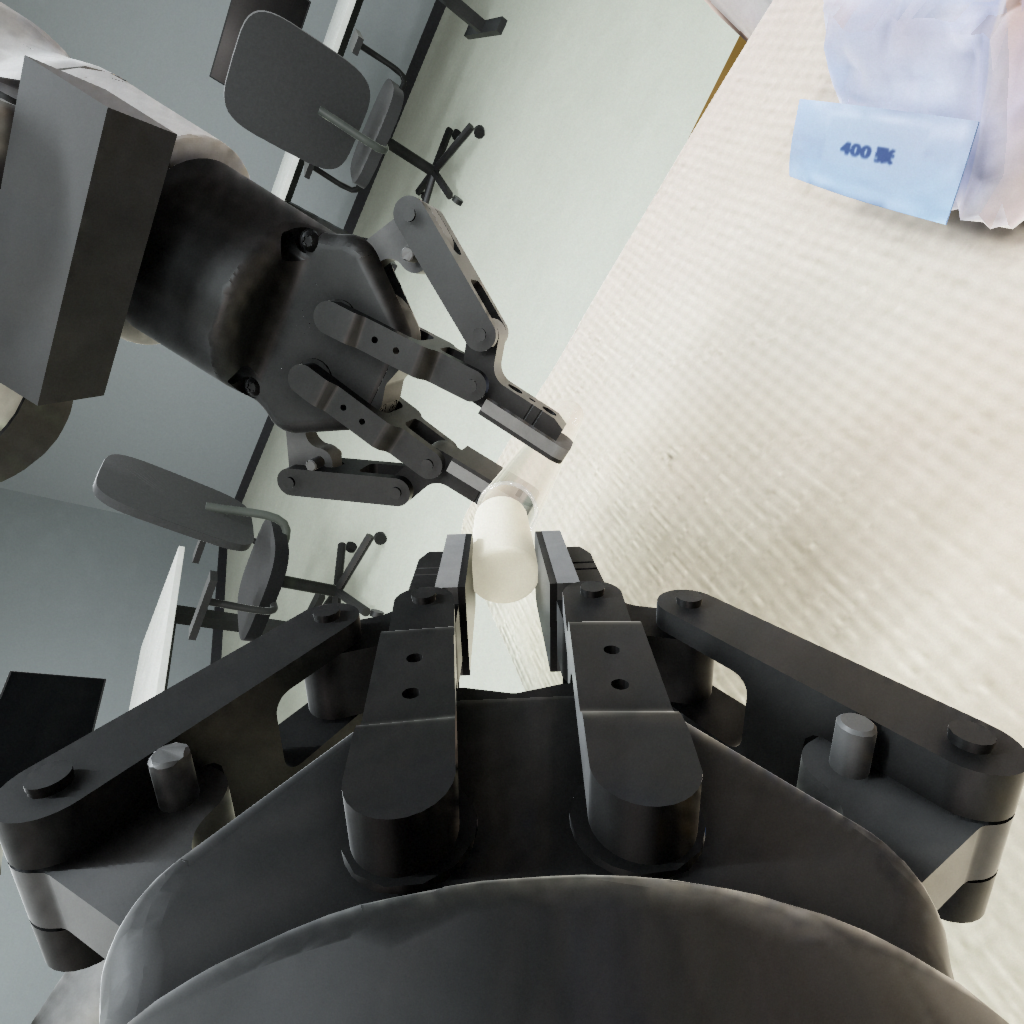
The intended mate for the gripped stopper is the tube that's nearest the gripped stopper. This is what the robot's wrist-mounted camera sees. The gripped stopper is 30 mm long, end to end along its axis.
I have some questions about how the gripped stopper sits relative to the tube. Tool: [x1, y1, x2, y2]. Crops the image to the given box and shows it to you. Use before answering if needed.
[440, 480, 590, 630]
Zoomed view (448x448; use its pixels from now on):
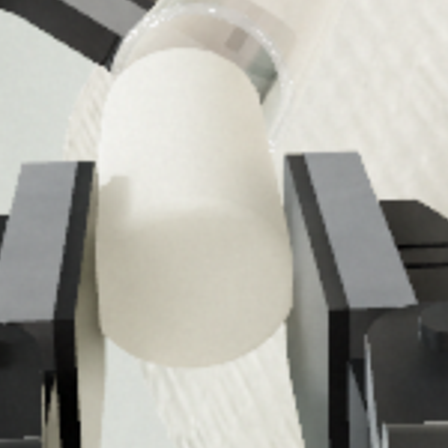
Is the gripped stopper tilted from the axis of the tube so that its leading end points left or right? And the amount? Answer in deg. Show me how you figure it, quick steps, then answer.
Leading end at [182, 110]
30 mm back along its center line: [191, 292]
If it were straight, that would be at [110, 220]
The difference has a component of 75.5 px right
At about 11.02 px/mm, that's 75.5 / 11.02 = 6.9 mm
Its rear end leans asin(6.9 / 30) = 13° that way, so its leading end points left
Answer: 13° left
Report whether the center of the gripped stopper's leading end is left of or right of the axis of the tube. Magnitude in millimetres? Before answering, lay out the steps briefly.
Leading end at [182, 110], tube at [200, 95]
Gap along the axis ≈ 7.0 mm
Pushed straight in, it lands at [196, 89]
Its miss has a component of 4.4 px left
Scale that way ≈ 9.12 px/mm
Offset = 4.4 / 9.12 = 0.5 mm
Answer: 0.5 mm left
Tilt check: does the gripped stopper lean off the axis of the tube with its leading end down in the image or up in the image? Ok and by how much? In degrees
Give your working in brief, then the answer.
Leading end at [182, 110]
30 mm back along its center line: [191, 292]
If it were straight, that would be at [110, 220]
The difference has a component of 73.9 px down in the image
At about 10.35 px/mm, that's 73.9 / 10.35 = 7.1 mm
Its rear end leans asin(7.1 / 30) = 14° that way, so its leading end points up in the image
Answer: 14° up
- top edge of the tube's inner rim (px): [200, 16]
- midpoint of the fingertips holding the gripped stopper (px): [195, 285]
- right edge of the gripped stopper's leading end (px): [260, 105]
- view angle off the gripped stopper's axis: 33°
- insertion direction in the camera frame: [0.19, -0.31, 0.93]
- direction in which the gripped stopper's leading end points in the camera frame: [-0.04, -0.53, 0.84]
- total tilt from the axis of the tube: 19°
